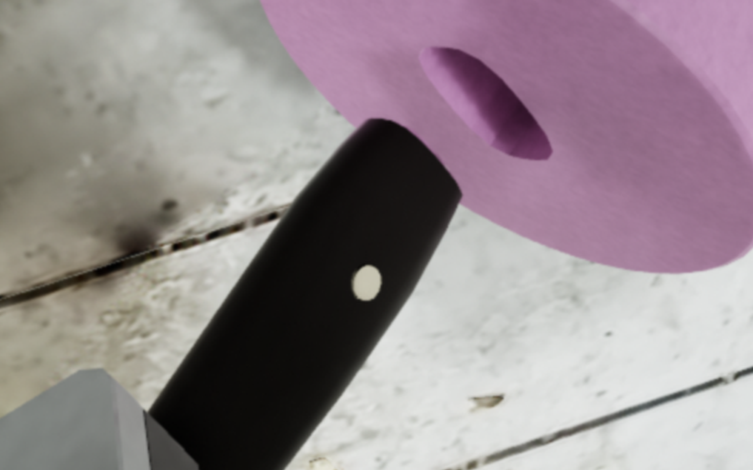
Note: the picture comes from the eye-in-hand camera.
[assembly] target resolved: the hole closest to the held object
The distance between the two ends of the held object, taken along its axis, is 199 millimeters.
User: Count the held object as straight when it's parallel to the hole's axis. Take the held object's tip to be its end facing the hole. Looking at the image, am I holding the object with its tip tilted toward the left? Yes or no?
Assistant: No
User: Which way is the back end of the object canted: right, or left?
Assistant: It's canted left.
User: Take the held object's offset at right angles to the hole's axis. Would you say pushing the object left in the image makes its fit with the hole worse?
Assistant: Yes
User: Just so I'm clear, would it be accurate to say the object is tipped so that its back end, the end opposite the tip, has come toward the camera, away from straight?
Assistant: Yes
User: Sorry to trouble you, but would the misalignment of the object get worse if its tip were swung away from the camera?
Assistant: Yes
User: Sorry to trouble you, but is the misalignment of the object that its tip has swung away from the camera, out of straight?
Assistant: Yes
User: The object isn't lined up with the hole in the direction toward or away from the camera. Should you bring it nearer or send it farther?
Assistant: Nearer
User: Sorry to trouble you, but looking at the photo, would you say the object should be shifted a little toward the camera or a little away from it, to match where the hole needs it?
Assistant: toward
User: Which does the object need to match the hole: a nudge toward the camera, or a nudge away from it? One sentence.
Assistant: It needs a nudge toward the camera.
